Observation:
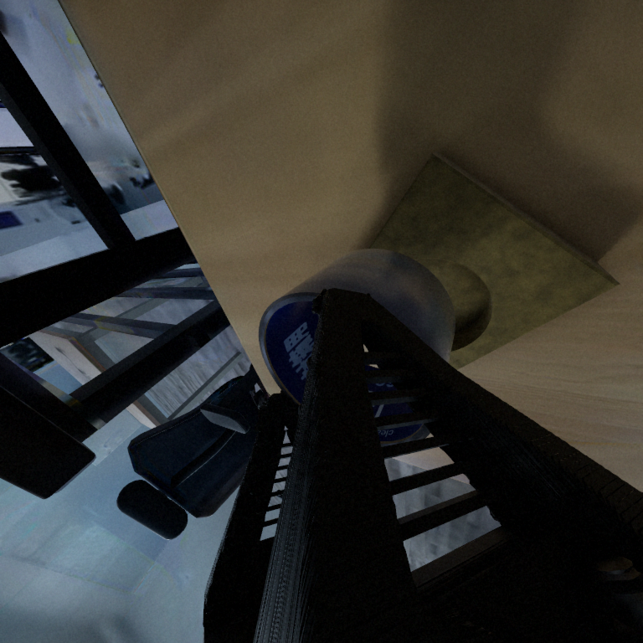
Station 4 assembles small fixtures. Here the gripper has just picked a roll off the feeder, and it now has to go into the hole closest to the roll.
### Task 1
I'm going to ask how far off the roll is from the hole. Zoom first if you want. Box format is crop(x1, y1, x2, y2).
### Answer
crop(280, 80, 580, 380)
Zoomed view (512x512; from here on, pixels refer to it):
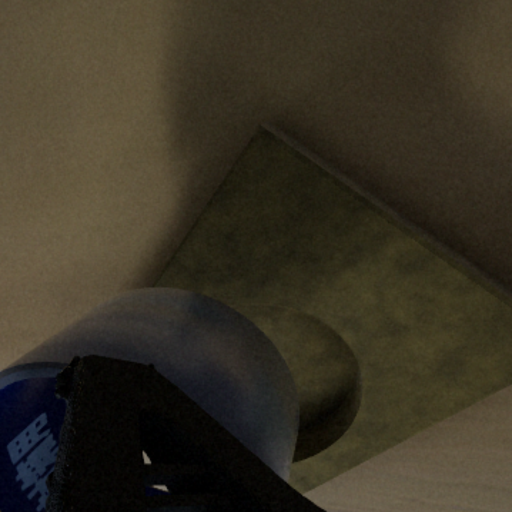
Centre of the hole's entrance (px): [245, 394]
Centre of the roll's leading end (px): [161, 408]
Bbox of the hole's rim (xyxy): [153, 303, 362, 466]
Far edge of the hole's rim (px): [218, 459]
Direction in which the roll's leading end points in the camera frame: [0.51, -0.51, 0.70]
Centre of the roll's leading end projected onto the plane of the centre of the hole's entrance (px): [193, 343]
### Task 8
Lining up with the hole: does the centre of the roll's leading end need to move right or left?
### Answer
Right
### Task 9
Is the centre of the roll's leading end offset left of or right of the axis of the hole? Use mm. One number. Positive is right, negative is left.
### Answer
-27.8
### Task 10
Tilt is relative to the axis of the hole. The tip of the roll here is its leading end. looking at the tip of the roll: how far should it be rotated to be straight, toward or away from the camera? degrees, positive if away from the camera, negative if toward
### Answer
-2°
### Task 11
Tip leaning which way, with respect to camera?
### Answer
Away from the camera.
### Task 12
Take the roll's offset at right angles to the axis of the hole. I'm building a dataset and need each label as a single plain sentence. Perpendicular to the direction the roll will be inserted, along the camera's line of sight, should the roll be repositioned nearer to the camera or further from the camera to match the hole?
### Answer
It should be repositioned further from the camera.
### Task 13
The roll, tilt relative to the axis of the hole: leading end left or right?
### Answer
Right
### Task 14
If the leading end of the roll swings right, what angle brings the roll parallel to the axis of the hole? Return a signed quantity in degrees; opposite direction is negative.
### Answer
-5
